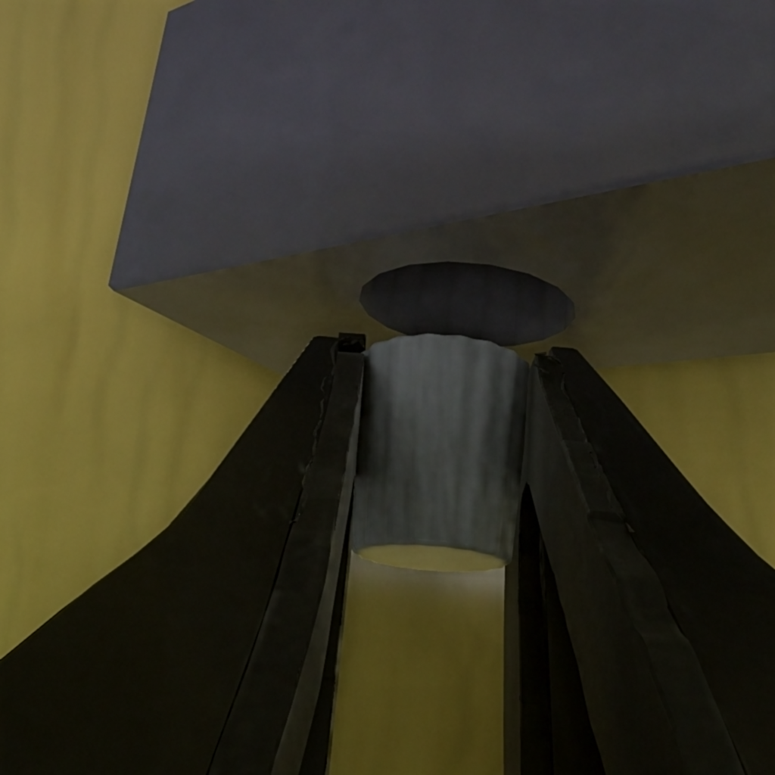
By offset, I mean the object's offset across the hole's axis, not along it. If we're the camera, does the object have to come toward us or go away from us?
toward us
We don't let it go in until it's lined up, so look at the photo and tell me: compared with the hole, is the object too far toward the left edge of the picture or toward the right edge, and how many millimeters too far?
Toward the left edge, 1.7 mm
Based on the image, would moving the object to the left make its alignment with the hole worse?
Yes
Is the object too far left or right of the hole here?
left
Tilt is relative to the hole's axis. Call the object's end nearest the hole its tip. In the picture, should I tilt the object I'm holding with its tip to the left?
No
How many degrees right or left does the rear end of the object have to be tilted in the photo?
1.7° left.
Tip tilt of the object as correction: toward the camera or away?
As correction, the tip should be tilted 2.6° toward the camera.
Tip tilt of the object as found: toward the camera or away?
As found, the tip is tilted 2.6° away from the camera.
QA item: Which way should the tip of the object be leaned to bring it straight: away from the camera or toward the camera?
The tip should be leaned 2.6° toward the camera.
